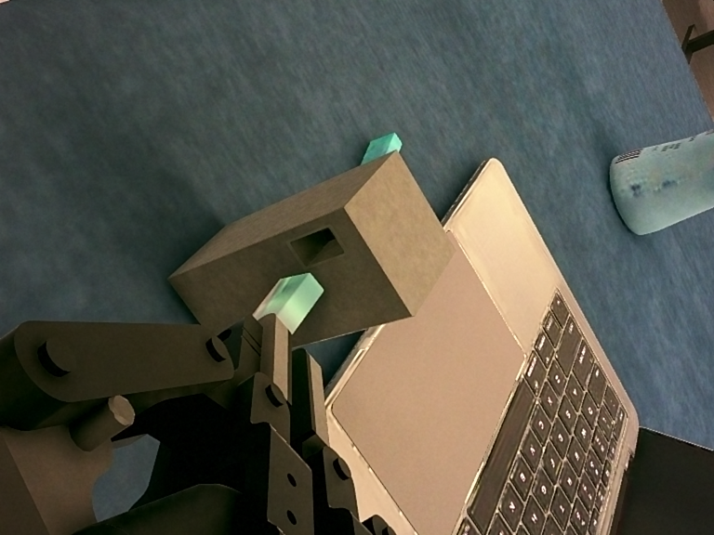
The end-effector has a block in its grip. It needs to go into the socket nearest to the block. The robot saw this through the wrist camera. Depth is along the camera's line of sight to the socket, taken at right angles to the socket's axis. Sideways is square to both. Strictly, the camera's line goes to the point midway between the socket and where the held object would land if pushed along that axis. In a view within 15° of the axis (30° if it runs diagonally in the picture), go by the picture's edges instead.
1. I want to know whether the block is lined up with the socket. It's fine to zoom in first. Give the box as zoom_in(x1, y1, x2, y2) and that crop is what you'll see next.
zoom_in(240, 200, 380, 340)
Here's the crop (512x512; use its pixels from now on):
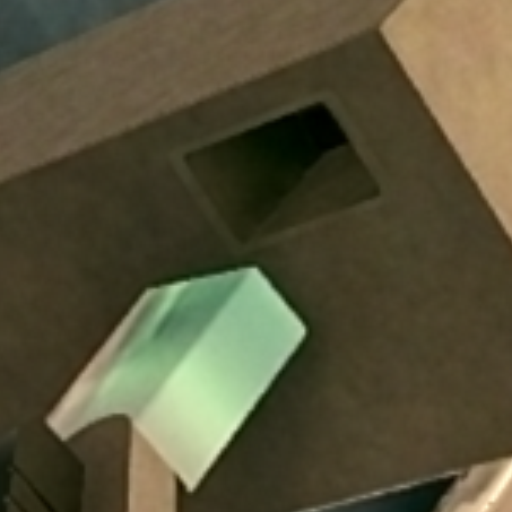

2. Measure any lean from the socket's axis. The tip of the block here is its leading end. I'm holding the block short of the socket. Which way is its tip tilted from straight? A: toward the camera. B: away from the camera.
A

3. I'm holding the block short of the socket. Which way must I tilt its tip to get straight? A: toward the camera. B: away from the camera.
B

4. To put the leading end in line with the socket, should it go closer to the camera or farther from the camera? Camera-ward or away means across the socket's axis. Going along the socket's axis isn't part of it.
Closer

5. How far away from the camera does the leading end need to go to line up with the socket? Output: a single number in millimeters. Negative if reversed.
-10

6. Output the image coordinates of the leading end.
x=227, y=308

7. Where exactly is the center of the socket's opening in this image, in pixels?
x=280, y=174

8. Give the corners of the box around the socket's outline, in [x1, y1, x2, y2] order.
[180, 99, 384, 245]

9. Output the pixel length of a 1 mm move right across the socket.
12.5

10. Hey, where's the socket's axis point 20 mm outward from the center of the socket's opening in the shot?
x=157, y=313

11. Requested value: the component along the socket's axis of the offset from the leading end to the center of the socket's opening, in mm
6

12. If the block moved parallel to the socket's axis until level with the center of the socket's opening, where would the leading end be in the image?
x=259, y=270

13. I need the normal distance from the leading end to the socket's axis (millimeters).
11
